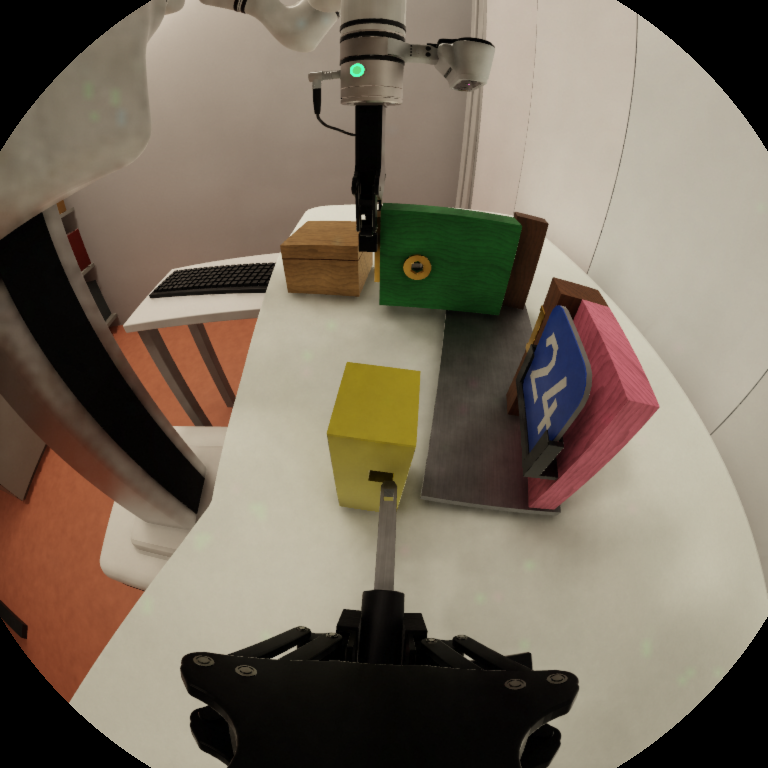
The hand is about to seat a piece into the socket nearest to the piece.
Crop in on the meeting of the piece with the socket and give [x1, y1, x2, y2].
[330, 430, 450, 550]
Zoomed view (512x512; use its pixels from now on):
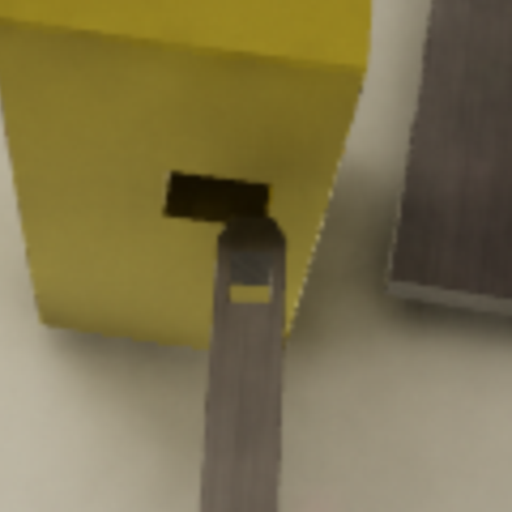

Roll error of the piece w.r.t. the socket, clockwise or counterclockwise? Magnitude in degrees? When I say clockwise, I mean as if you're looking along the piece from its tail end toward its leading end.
Unclear from this view: somewhere between 5° clockwise and 25° counterclockwise. I'd look again from closer, or from another side.

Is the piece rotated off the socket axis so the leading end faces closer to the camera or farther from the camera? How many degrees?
farther, 7°

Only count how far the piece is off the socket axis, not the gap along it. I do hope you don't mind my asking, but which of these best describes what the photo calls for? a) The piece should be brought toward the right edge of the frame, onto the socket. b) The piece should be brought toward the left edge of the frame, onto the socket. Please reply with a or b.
b

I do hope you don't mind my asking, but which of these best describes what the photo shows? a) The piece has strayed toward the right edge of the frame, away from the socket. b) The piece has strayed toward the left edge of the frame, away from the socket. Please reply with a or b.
a

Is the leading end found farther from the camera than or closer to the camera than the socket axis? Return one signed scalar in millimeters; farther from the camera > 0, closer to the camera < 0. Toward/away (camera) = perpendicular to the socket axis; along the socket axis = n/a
-6.2

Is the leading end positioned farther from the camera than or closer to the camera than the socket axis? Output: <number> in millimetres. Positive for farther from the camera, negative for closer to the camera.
-6.2

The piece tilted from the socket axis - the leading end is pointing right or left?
left

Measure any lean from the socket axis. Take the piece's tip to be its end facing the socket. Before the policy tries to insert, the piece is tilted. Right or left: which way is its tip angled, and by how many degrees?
Left, 3 degrees

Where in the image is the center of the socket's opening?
x=217, y=201

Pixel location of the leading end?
x=252, y=226

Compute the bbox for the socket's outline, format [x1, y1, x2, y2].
[162, 170, 275, 229]

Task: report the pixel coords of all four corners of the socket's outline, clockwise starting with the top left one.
x=165, y=170, x=275, y=184, x=265, y=229, x=162, y=215

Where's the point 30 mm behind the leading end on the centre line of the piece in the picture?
x=241, y=456

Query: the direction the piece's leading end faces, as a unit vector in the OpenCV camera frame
[0.05, -0.64, 0.77]

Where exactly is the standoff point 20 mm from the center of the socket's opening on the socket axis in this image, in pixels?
x=196, y=348

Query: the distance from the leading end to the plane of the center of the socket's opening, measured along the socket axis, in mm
5.7 mm

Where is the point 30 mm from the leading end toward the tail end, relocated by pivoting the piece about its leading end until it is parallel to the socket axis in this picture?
x=222, y=465
